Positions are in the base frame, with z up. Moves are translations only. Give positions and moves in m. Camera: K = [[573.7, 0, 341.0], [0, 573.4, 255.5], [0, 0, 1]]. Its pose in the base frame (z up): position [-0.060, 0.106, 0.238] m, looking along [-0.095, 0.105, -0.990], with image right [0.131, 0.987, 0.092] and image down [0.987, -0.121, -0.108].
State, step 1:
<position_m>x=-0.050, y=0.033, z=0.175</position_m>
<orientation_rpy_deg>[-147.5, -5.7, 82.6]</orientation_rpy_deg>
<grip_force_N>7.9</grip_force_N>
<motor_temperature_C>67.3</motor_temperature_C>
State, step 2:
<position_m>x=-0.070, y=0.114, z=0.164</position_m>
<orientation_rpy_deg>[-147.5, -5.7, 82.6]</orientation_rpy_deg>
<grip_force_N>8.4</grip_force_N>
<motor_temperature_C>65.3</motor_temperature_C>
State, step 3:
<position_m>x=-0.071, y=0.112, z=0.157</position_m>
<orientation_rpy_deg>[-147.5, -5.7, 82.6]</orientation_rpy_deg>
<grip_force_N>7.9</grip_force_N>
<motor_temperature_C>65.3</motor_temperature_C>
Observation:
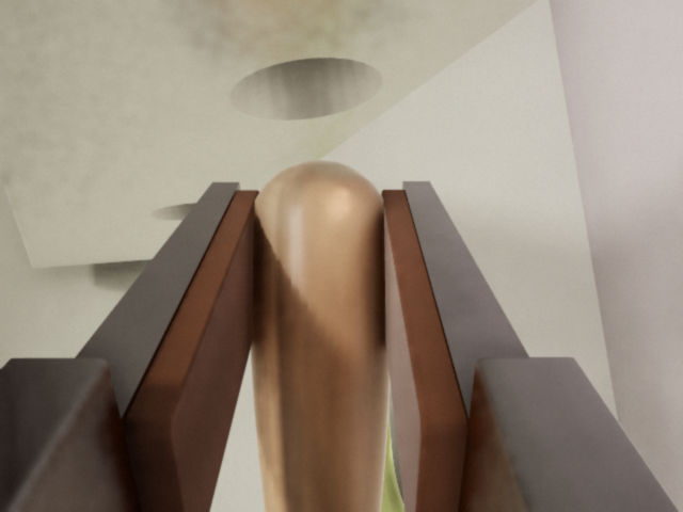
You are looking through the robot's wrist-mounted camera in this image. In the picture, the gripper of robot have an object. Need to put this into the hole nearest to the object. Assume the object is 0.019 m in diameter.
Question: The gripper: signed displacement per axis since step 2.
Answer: x=-0.001, y=-0.002, z=-0.007

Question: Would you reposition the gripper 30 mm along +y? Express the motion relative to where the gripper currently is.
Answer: x=0.000, y=0.030, z=0.000

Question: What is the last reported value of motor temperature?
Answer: 65.3 C
